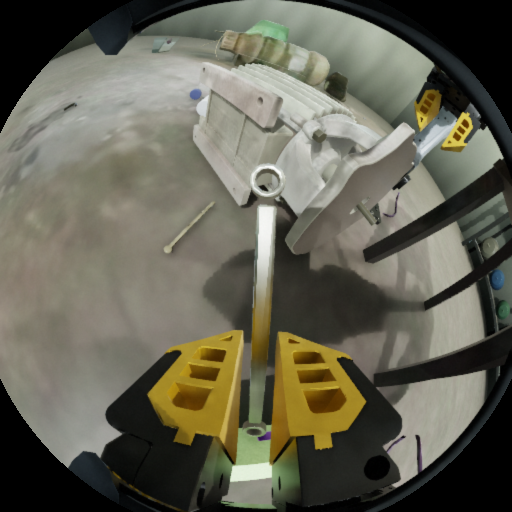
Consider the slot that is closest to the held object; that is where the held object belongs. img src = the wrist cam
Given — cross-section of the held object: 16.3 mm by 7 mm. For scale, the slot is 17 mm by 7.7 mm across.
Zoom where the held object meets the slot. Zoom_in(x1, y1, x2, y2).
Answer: zoom_in(200, 380, 300, 480)
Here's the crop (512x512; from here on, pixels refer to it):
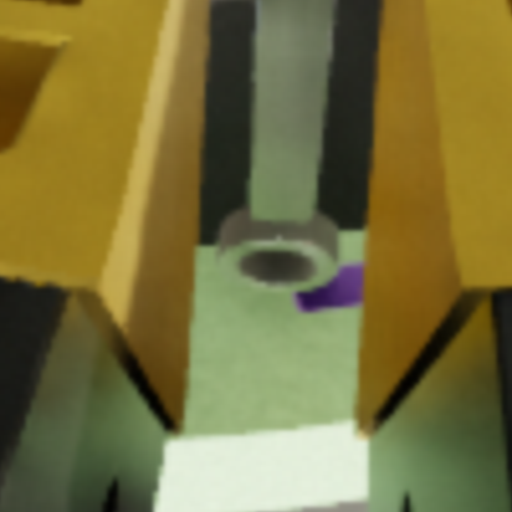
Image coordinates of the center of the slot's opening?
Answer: [353, 284]
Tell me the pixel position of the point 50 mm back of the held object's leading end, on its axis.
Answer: [292, 62]
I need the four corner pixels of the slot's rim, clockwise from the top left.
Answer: [292, 272], [402, 257], [414, 294], [301, 311]
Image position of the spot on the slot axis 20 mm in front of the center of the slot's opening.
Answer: [366, 220]
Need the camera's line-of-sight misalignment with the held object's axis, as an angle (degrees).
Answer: 31°
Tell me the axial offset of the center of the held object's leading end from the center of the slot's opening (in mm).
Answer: 10.6 mm
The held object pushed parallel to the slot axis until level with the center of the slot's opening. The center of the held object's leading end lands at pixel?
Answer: [273, 308]
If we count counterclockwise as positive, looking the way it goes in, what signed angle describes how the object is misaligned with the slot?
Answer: -12°
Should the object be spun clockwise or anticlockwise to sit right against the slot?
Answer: anticlockwise
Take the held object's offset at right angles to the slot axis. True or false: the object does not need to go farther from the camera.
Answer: False
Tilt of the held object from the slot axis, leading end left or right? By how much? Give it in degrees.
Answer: right, 1°
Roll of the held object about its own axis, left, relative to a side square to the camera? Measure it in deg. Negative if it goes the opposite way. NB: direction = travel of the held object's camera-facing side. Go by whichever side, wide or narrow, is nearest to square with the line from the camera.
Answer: 0
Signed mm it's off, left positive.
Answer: 11.0 mm
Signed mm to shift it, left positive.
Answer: -11.0 mm
